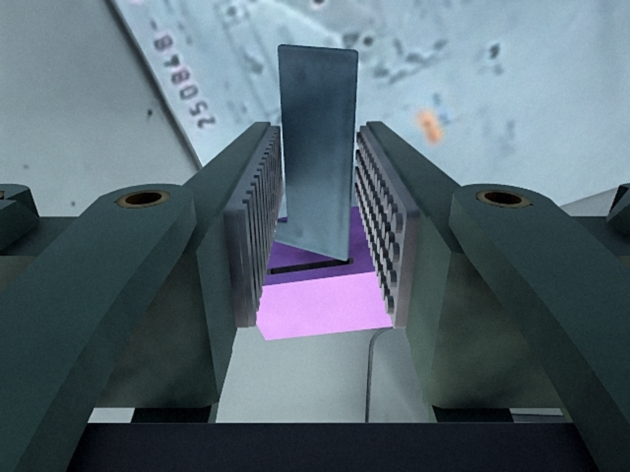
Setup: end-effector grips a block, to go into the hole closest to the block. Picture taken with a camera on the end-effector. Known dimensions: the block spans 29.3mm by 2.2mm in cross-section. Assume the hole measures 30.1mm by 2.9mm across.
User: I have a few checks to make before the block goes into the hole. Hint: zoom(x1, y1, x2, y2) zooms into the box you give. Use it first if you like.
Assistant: zoom(30, 0, 400, 370)
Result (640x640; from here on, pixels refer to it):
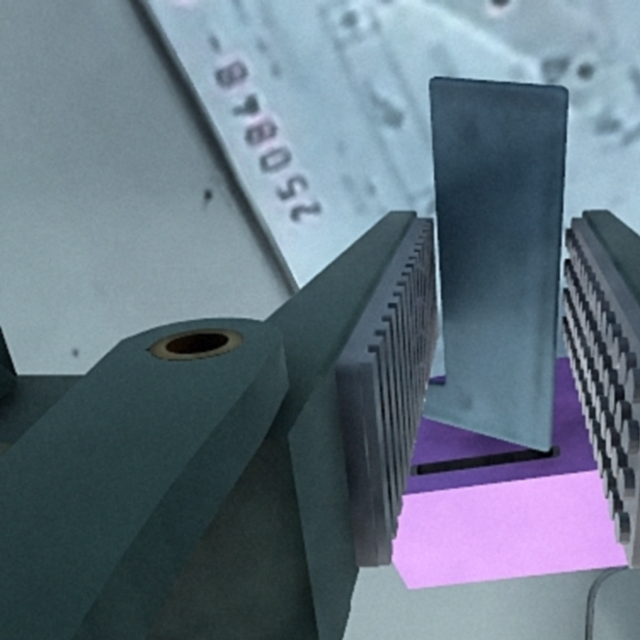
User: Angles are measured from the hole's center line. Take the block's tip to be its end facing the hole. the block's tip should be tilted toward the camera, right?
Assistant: no
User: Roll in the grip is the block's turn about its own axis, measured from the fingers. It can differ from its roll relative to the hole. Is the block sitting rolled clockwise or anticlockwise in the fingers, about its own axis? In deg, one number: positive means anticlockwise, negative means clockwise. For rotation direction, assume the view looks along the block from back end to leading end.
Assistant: -25
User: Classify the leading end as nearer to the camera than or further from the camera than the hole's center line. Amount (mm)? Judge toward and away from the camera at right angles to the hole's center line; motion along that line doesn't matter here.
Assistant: Nearer, 2.3 mm
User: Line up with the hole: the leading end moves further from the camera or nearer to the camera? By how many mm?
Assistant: Further, 2.3 mm
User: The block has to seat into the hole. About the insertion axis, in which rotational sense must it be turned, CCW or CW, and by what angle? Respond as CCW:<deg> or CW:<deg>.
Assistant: CCW:25
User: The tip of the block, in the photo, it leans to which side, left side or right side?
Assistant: left
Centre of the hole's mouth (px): [483, 461]
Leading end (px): [483, 433]
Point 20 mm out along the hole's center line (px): [463, 397]
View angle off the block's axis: 55°
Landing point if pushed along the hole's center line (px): [494, 466]
